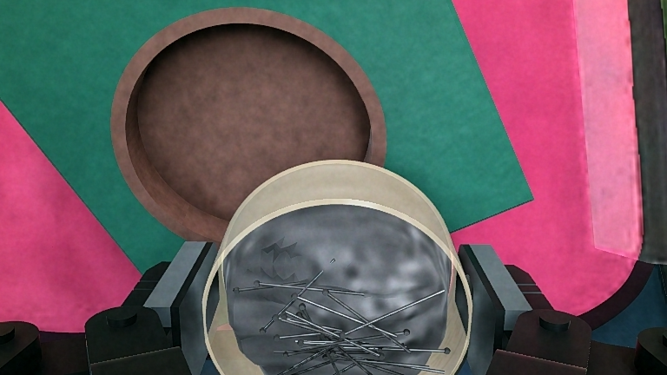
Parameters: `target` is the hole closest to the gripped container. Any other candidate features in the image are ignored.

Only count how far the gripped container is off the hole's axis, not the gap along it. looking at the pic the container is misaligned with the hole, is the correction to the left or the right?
to the left
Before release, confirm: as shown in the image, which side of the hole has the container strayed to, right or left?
Right
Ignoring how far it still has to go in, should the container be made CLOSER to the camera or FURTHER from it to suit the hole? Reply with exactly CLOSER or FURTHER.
CLOSER
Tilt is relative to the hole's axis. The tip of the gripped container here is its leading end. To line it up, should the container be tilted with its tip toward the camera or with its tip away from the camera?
Tilt it 8° with its tip toward the camera.
